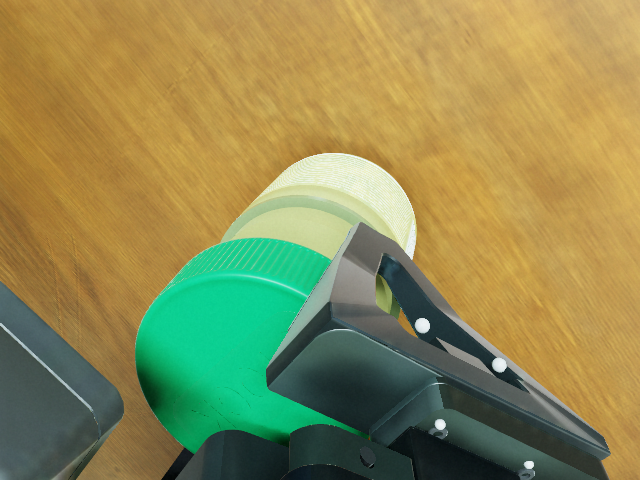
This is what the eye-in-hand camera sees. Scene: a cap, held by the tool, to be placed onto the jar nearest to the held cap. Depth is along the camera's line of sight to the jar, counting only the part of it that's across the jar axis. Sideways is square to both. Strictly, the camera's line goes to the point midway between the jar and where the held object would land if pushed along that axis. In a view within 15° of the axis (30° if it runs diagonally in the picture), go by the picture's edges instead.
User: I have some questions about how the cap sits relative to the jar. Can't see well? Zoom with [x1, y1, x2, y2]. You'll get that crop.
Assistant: [90, 150, 420, 480]
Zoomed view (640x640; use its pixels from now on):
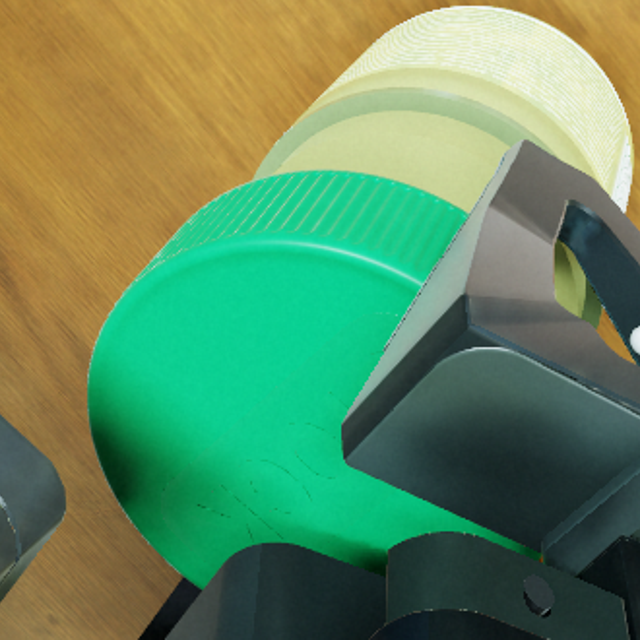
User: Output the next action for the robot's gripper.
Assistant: It's lined up and straight, so guide it straight on.
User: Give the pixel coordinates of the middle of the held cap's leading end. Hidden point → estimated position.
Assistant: (355, 376)
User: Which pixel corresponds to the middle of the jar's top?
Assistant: (400, 298)
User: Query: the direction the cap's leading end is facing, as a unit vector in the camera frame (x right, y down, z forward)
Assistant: [0.22, -0.40, 0.89]
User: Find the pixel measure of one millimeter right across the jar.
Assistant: 6.0
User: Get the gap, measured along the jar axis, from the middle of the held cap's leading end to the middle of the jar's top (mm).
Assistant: 24.0 mm
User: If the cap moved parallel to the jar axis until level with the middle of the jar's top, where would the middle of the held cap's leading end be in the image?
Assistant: (398, 298)
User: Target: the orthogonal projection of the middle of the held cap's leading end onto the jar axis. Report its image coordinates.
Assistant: (357, 377)
